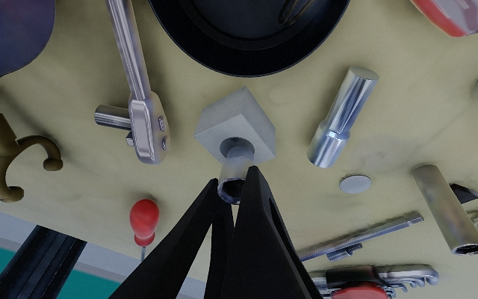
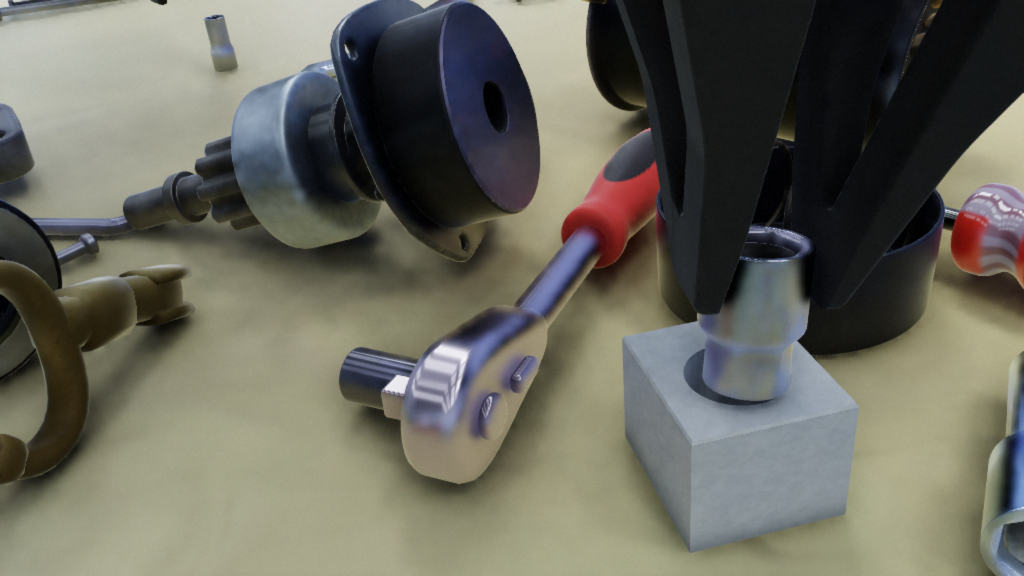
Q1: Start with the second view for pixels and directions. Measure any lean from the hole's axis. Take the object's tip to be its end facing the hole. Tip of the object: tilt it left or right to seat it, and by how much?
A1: Right by 2°

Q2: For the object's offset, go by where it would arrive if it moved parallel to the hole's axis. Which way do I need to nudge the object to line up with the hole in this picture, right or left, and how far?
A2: Left, 1.5 mm

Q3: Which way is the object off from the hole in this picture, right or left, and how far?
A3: Right, 1.5 mm

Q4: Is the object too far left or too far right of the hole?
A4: right

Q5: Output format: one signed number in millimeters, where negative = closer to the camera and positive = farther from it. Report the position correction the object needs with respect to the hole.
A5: 3.9

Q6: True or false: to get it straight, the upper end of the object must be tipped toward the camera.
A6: True

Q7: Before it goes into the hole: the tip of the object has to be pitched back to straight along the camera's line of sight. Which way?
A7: Away from the lens
